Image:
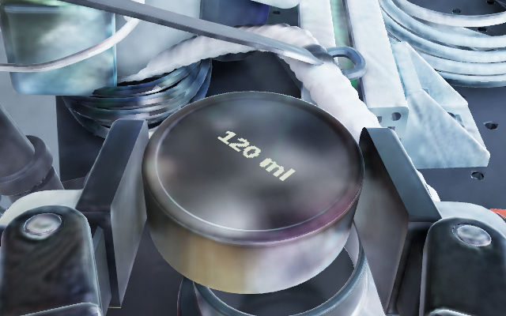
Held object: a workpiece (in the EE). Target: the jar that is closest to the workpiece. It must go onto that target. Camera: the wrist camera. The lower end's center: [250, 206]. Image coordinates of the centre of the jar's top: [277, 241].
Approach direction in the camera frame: [0.08, 0.74, 0.67]
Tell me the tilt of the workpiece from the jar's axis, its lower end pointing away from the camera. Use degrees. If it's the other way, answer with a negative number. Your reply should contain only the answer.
0
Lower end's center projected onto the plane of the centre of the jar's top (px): [255, 241]
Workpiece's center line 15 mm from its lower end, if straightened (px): [245, 159]
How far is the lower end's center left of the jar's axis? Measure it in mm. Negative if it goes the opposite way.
5.6
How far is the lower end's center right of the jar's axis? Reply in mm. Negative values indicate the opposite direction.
-5.6
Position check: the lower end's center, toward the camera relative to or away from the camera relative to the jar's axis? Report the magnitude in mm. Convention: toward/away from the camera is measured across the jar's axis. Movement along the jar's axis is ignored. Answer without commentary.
Away, 0.6 mm
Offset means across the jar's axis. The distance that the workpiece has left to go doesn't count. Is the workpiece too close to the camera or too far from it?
Too far
